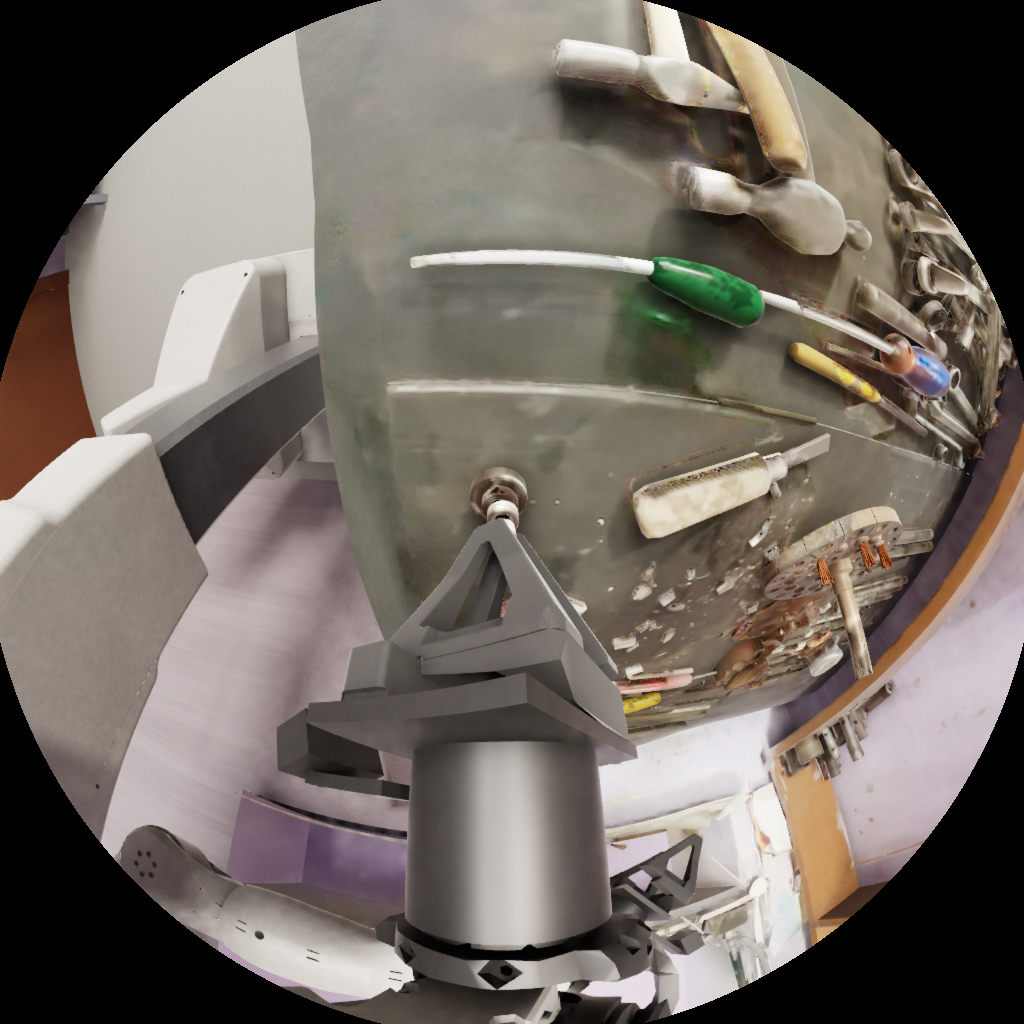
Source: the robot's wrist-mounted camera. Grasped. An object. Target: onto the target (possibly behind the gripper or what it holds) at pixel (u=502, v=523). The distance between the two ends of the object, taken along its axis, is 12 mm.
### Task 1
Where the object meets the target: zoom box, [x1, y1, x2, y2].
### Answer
[450, 450, 550, 550]
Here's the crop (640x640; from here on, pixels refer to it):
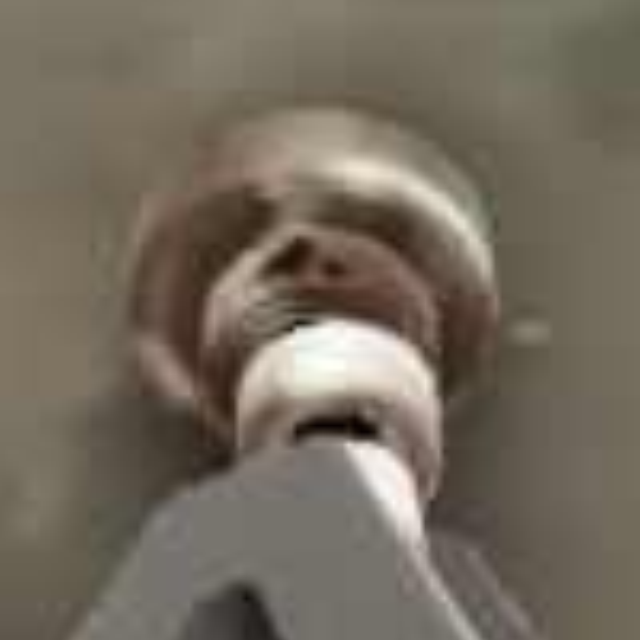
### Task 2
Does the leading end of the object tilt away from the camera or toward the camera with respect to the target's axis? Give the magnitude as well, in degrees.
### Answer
4° toward
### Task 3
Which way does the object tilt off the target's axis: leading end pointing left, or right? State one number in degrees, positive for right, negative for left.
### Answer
-3
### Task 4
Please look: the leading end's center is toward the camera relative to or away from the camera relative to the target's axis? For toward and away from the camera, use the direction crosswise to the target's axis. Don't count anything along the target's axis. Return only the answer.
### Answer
Toward
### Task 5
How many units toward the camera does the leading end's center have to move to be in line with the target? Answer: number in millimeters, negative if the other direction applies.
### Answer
-2.9
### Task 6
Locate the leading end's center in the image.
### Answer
(337, 491)
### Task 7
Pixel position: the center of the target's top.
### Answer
(337, 468)
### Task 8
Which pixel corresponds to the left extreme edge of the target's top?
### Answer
(232, 469)
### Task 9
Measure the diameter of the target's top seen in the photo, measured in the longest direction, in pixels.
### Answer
205
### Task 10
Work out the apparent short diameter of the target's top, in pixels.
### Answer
163
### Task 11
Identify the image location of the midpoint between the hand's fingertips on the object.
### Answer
(320, 520)
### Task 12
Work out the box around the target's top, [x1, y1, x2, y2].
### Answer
[235, 384, 440, 548]
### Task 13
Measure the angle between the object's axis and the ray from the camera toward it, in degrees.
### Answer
42
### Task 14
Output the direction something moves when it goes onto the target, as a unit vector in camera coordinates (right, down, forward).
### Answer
[-0.03, -0.59, 0.81]
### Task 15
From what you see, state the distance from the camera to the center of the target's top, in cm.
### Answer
17.9 cm
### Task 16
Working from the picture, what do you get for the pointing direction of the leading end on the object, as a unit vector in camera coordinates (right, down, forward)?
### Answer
[-0.08, -0.64, 0.76]
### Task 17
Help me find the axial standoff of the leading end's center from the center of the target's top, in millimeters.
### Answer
6.4
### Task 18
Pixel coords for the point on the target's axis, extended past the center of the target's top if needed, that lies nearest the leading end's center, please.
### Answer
(337, 521)
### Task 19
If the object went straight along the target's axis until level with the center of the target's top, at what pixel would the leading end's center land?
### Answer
(337, 438)
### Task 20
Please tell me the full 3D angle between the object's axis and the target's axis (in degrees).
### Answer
5
